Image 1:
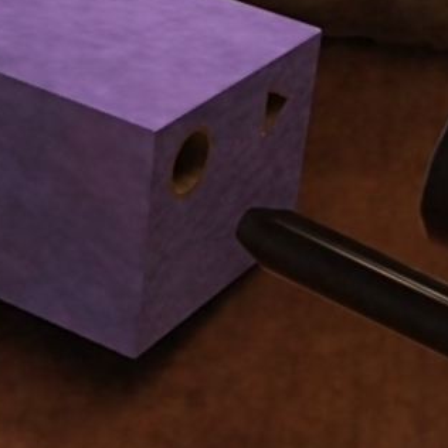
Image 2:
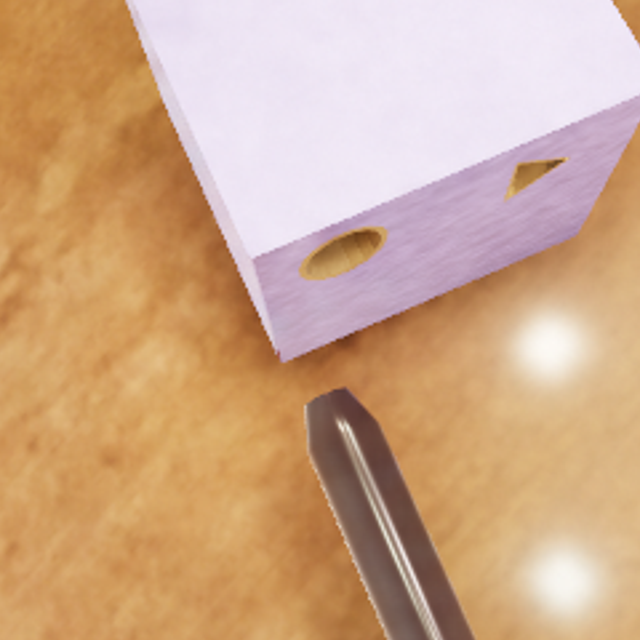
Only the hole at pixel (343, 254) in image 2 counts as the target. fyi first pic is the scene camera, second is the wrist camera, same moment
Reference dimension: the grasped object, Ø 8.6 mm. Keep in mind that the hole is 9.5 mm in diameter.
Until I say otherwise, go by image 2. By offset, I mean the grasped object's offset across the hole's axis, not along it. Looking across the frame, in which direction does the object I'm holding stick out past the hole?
To the left.
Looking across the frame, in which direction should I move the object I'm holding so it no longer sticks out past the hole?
To the right.
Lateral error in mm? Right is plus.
-8.8 mm
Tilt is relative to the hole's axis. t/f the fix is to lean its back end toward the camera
true
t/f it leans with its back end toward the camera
false
